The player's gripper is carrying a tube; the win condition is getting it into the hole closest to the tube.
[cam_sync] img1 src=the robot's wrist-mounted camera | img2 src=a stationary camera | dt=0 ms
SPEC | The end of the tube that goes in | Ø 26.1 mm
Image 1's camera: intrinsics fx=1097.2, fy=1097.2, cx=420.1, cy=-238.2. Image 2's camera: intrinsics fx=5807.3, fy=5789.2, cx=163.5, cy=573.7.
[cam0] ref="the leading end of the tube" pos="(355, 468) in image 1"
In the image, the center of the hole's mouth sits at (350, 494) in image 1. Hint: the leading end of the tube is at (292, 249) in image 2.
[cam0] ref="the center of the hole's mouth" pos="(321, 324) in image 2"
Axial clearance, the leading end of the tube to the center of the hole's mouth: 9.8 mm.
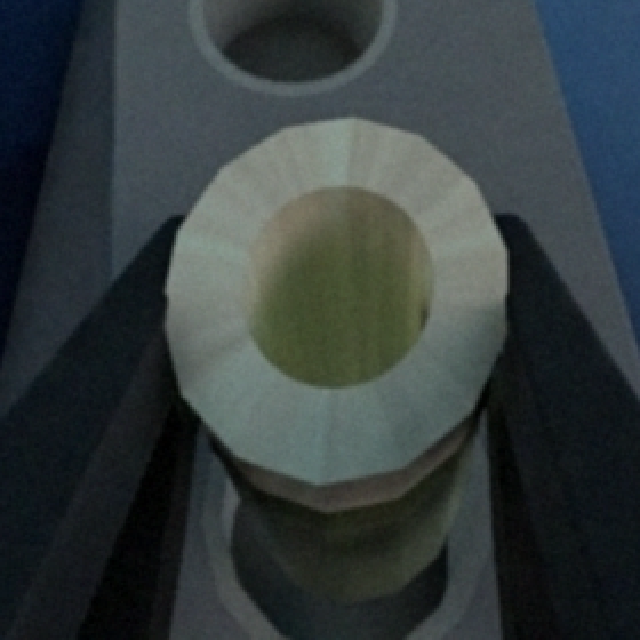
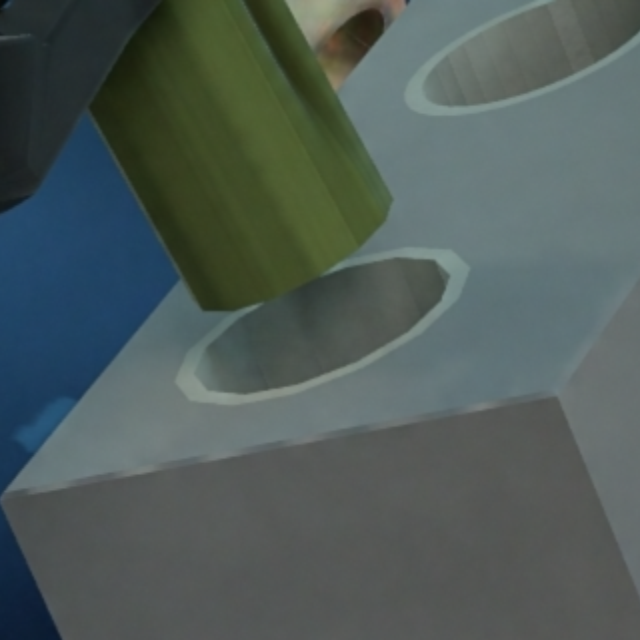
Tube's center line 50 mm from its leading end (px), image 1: (341, 337)
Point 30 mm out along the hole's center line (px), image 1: (365, 416)
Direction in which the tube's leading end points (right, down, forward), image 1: [-0.02, 0.69, 0.72]
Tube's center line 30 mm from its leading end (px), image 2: (170, 30)
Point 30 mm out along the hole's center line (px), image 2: (224, 97)
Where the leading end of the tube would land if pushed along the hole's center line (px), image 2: (324, 323)
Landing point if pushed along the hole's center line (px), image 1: (351, 491)
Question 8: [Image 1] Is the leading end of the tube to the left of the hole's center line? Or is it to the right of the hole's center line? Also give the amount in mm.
0 mm
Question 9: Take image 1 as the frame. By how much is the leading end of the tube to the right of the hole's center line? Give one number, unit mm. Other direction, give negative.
0
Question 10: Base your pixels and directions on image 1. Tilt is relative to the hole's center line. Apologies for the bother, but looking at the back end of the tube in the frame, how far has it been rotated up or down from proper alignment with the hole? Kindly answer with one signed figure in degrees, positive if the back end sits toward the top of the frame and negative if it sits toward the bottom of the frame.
-3°
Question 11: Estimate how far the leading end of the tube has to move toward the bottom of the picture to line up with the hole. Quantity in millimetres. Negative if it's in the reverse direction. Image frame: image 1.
0
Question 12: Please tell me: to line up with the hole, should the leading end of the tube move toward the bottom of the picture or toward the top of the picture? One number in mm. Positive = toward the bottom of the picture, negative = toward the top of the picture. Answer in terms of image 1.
0
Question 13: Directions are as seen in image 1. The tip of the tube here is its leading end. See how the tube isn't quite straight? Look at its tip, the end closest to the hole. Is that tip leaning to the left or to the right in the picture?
Right
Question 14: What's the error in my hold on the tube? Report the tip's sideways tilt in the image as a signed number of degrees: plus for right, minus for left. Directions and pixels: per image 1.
5°
